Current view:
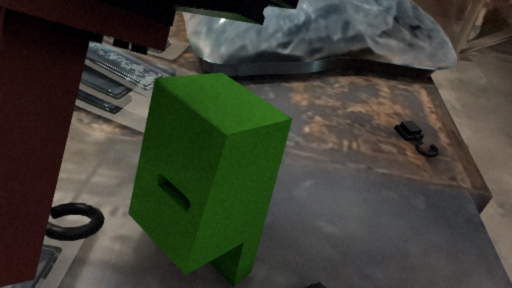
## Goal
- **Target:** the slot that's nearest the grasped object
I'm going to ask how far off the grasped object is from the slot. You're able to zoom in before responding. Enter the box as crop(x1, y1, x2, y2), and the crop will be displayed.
crop(0, 48, 240, 288)
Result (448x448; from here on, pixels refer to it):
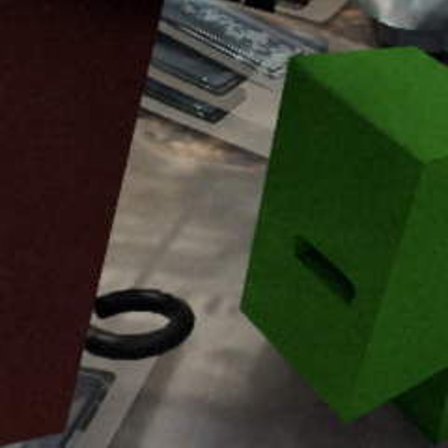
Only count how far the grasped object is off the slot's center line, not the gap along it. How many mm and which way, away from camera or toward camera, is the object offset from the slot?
3 mm away from the camera.
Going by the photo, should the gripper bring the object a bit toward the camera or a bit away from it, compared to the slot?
A bit toward the camera, 3 mm.
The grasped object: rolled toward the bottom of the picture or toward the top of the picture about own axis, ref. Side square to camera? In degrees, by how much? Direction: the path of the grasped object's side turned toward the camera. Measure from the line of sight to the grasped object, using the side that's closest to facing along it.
34° down
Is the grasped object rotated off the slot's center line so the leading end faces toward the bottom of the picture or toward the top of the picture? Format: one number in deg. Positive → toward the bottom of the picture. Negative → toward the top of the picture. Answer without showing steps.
2
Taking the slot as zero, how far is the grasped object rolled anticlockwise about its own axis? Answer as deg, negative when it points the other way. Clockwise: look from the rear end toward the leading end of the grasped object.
13
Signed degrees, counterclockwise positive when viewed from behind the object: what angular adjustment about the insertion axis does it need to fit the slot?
-13
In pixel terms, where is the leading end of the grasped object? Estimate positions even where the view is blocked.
[188, 306]
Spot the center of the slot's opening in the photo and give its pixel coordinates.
[323, 268]
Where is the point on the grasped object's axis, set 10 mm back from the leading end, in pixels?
[135, 322]
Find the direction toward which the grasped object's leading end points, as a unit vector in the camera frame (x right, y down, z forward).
[0.65, -0.15, 0.75]
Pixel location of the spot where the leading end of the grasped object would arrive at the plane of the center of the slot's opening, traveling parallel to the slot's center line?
[313, 263]
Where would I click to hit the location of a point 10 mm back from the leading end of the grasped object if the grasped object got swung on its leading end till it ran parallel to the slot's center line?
[136, 324]
